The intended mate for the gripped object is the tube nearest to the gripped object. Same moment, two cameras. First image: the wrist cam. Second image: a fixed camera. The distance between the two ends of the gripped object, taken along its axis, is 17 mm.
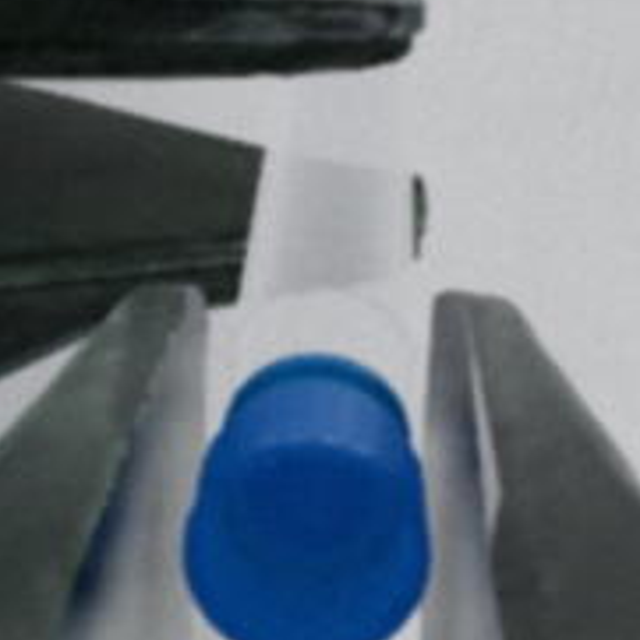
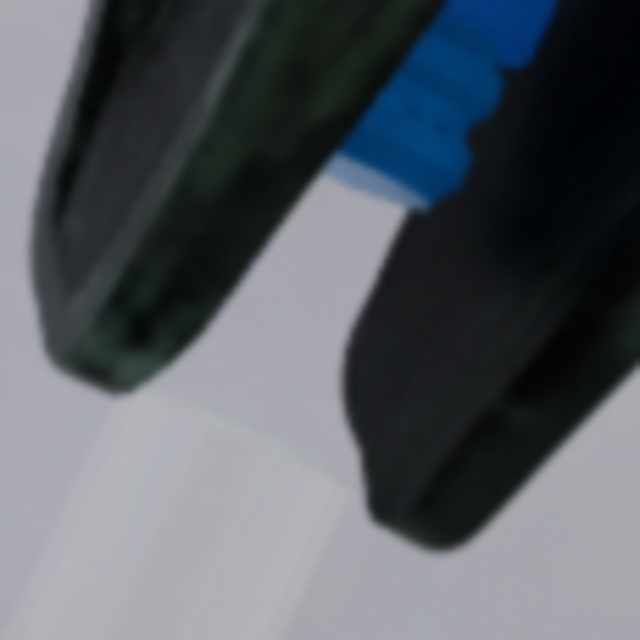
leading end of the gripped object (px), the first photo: (317, 431)
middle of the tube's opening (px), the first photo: (320, 371)
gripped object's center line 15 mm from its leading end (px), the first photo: (307, 542)
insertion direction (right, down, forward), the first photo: [0.03, -0.34, 0.94]
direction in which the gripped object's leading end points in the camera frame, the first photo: [0.03, -0.27, 0.96]
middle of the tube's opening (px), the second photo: (240, 428)
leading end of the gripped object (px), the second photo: (343, 170)
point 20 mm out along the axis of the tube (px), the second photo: (418, 49)
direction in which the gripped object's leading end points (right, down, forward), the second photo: [-0.38, 0.91, -0.18]
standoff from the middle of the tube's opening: 13.4 mm
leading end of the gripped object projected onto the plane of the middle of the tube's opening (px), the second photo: (225, 422)
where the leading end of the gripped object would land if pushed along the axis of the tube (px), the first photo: (325, 335)
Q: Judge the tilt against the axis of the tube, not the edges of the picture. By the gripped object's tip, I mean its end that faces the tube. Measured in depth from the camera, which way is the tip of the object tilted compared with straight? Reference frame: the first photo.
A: Away from the camera
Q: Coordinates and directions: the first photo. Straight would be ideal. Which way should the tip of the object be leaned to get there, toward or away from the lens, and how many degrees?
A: Toward the lens, 4°
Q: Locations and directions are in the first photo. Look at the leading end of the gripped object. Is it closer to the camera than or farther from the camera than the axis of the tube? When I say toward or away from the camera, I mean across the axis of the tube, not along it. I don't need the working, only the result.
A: closer
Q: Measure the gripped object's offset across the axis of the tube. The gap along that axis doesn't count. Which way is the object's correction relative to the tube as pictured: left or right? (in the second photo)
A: Right
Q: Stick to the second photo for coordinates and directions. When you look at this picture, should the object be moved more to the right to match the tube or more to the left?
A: right
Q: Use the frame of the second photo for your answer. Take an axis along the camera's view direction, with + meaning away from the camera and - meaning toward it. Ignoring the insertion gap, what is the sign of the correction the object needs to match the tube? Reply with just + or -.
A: -
